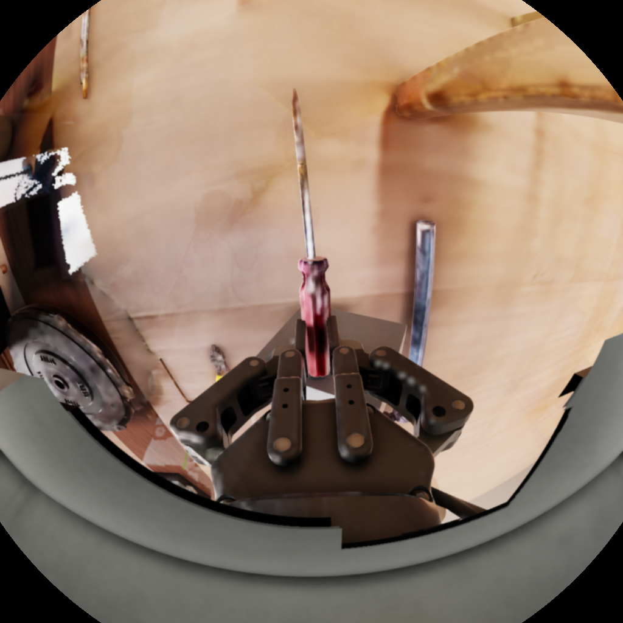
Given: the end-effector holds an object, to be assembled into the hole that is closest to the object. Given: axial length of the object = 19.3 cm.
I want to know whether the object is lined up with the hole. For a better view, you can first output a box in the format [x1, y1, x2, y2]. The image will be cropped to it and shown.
[260, 260, 400, 400]
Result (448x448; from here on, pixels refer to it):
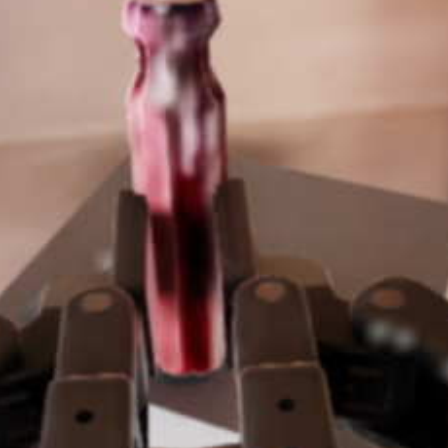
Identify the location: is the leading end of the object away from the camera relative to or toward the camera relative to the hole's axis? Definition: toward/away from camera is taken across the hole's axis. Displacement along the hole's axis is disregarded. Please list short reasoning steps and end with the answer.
Leading end at (190, 358), hole at (182, 350)
Gap along the axis ≈ 3.0 mm
Pushed straight in, it lands at (190, 366)
Its miss has a component of 16.6 px toward the camera
Scale that way ≈ 3.09 px/mm
Offset = 16.6 / 3.09 = 5.4 mm
Final answer: toward
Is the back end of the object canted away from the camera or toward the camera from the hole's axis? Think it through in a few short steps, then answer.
If it were straight, the object would be seen about 42° from end-on
It's seen about 53° from end-on
Its back end leans 53 - 42 = 11° away from the camera, so its leading end points toward the camera
Final answer: away
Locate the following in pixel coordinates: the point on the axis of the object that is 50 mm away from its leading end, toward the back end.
(177, 160)
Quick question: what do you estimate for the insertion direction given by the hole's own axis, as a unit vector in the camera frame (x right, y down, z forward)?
[0.07, 0.82, 0.56]
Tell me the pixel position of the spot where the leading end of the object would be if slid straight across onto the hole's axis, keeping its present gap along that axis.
(181, 342)
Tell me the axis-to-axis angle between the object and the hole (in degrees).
11°
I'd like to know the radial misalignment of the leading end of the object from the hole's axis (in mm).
5.6 mm
